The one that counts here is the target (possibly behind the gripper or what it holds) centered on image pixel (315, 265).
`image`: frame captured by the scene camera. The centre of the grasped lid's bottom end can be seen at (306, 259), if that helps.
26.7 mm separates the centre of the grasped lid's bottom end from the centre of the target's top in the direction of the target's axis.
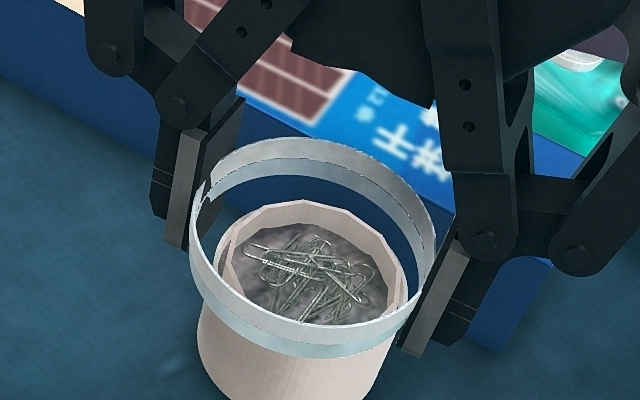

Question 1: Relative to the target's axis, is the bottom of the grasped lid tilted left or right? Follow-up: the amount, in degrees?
right, 1 degree
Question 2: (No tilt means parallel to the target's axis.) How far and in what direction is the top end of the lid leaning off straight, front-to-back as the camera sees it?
2° toward the camera
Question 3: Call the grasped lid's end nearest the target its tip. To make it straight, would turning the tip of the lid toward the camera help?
Yes
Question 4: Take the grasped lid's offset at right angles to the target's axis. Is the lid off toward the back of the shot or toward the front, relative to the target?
Toward the front
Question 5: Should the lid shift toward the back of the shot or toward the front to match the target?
Toward the back
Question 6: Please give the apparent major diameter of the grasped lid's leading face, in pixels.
234 px
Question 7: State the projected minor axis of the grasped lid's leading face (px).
178 px
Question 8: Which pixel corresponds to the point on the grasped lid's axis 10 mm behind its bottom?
(313, 233)
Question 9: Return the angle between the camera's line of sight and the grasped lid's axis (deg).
40 degrees
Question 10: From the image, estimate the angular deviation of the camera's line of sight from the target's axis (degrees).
42 degrees
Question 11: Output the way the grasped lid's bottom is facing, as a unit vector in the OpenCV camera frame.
[-0.20, 0.66, 0.72]
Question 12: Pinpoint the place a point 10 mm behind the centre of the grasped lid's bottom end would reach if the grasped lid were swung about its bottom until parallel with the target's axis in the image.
(314, 232)
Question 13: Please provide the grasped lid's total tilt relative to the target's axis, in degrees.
2 degrees
